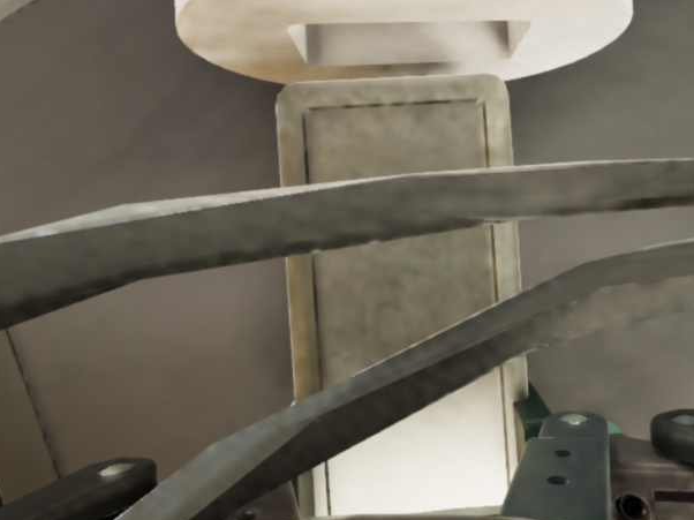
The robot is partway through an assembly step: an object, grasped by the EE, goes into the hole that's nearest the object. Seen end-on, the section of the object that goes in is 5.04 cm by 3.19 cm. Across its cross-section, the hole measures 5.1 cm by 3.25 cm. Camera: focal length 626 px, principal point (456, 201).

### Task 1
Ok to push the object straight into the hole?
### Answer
Not yet. Shift the object 4.5 mm right and 5.0 mm towards the camera. Then push it straight in.
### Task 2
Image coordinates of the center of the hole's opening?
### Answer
(410, 44)
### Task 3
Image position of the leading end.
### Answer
(393, 88)
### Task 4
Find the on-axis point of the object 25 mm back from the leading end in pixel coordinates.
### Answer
(401, 194)
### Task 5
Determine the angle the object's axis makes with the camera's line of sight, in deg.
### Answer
79 degrees
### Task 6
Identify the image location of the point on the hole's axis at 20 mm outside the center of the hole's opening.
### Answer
(415, 131)
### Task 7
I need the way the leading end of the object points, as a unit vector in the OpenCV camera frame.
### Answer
[-0.07, -1.00, 0.01]
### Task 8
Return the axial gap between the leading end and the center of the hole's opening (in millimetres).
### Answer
8.7 mm
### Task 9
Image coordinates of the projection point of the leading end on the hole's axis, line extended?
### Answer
(412, 82)
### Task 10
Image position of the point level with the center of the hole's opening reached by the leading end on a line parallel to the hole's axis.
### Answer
(391, 51)
